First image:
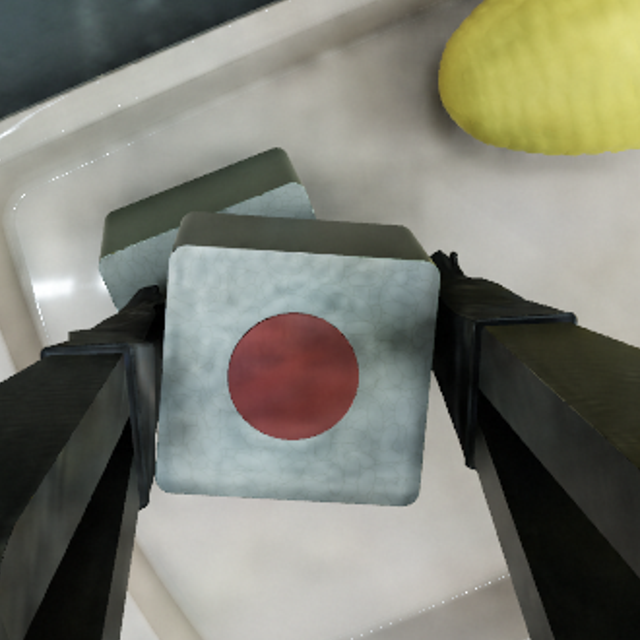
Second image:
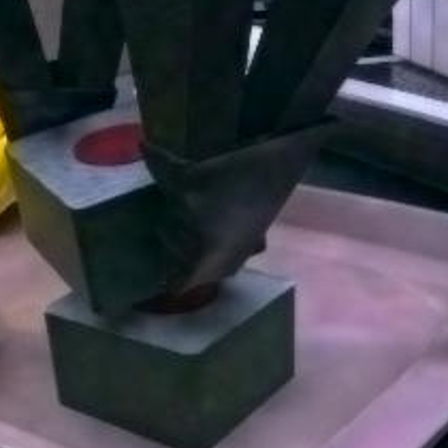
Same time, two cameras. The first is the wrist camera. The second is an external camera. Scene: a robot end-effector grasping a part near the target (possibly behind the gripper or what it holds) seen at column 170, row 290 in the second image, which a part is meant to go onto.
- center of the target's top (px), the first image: [236, 312]
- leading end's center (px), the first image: [289, 325]
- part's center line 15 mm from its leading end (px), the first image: [294, 360]
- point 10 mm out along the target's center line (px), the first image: [242, 340]
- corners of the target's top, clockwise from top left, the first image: [92, 261], [303, 178], [371, 360], [173, 439]
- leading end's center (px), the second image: [141, 243]
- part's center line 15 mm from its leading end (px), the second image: [129, 175]
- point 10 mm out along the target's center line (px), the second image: [166, 242]
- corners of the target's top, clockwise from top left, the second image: [36, 306], [153, 243], [301, 277], [193, 353]
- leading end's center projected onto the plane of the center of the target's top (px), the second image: [144, 279]
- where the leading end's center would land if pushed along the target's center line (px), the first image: [283, 304]
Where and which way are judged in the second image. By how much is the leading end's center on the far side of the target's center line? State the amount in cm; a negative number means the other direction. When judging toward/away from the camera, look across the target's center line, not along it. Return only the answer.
0.6
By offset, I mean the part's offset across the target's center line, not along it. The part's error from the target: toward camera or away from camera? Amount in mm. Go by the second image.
Away from camera, 6 mm.
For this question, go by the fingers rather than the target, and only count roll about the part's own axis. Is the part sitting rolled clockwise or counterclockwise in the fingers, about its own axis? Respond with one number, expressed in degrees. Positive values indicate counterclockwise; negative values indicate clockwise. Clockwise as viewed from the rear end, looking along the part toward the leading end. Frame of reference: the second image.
-7
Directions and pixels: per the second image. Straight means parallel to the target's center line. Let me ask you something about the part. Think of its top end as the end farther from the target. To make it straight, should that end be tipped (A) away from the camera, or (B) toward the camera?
A
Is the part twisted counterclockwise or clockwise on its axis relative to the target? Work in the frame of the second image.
clockwise
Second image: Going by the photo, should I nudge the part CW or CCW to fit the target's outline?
Nudge it 25° CCW.
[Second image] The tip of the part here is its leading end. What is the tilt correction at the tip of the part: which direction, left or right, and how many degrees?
Left, 4°
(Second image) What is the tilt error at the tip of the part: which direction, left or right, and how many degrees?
Right, 4°
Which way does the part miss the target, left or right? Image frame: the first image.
right
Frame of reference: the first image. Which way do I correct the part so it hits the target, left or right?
left
